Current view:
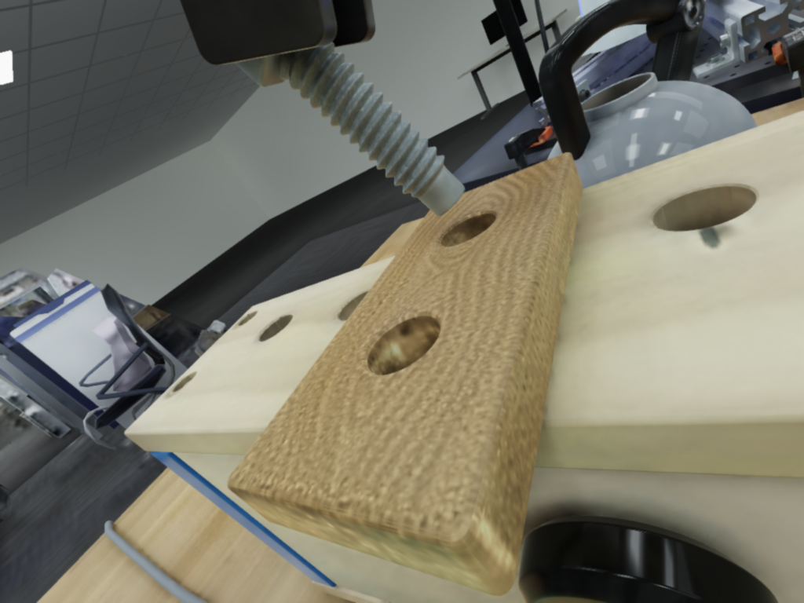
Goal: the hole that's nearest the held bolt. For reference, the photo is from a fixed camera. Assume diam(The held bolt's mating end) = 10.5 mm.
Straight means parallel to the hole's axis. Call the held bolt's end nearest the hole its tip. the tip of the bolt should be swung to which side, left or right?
left
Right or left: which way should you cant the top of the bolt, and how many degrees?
Right, 18 degrees
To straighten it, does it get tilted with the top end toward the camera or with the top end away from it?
Top toward
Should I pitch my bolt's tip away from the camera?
Yes.
